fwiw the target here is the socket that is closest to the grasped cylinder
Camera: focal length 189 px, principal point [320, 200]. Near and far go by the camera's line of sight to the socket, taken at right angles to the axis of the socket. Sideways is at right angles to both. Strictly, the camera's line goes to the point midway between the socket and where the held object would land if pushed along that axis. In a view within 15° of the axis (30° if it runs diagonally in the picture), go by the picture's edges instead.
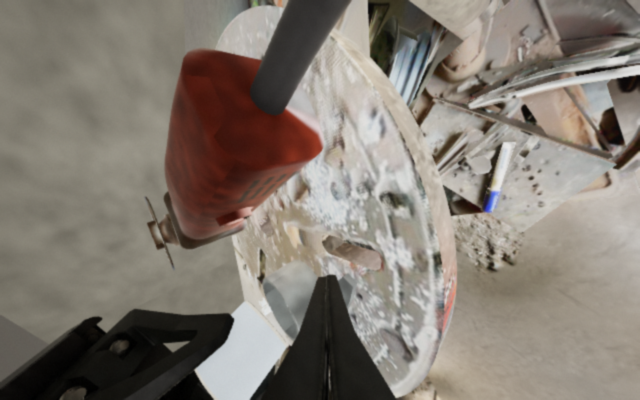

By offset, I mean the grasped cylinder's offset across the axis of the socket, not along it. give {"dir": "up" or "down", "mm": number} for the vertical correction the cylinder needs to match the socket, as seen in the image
{"dir": "up", "mm": 1.0}
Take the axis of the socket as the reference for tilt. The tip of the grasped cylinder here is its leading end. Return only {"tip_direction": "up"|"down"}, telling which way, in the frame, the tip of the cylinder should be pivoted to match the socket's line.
{"tip_direction": "down"}
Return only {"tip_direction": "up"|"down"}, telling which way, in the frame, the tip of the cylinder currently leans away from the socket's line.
{"tip_direction": "up"}
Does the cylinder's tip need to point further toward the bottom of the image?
Yes
